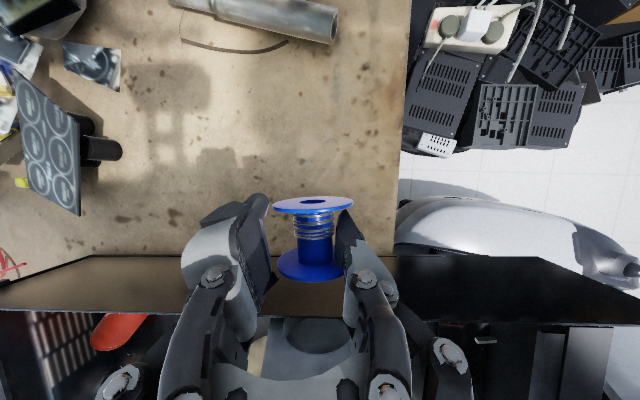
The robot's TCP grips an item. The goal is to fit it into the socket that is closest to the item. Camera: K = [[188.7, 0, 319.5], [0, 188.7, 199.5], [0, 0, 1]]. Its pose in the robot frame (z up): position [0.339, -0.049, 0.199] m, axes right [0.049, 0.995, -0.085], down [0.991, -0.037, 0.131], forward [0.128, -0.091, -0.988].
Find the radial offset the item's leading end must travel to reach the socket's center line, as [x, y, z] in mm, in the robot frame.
[0.0, -1.2, -9.0]
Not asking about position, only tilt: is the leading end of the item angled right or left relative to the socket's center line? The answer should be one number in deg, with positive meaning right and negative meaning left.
0
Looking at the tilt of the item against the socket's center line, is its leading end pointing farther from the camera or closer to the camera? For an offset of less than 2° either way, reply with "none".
none
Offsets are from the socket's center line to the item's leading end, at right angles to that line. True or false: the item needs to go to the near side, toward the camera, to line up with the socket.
False
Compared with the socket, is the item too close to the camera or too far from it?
Too close
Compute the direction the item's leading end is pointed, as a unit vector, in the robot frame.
[1.00, 0.00, -0.02]
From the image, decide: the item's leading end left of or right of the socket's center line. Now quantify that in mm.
0.0 mm
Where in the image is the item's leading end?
(315, 260)
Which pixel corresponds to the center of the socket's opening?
(318, 320)
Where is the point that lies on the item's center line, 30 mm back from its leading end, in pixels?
(313, 214)
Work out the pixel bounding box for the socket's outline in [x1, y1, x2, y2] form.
[282, 298, 354, 354]
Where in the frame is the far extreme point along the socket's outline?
(317, 298)
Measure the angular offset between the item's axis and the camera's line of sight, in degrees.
64°
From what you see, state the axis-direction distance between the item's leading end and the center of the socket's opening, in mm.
49.4 mm
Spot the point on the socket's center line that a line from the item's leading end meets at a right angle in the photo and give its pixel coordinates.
(315, 254)
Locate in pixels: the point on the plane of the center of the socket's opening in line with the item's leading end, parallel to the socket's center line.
(319, 331)
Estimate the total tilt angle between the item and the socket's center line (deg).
1°
